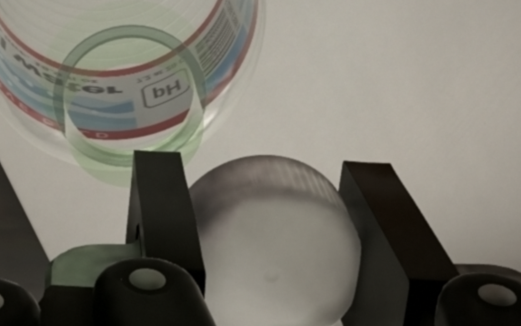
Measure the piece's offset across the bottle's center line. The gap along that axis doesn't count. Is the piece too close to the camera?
No.
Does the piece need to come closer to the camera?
Yes.
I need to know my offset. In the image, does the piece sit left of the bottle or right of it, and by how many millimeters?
Right of it, 15 mm
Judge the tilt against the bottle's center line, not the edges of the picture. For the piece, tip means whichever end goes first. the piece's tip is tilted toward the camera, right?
no
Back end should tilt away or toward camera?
away
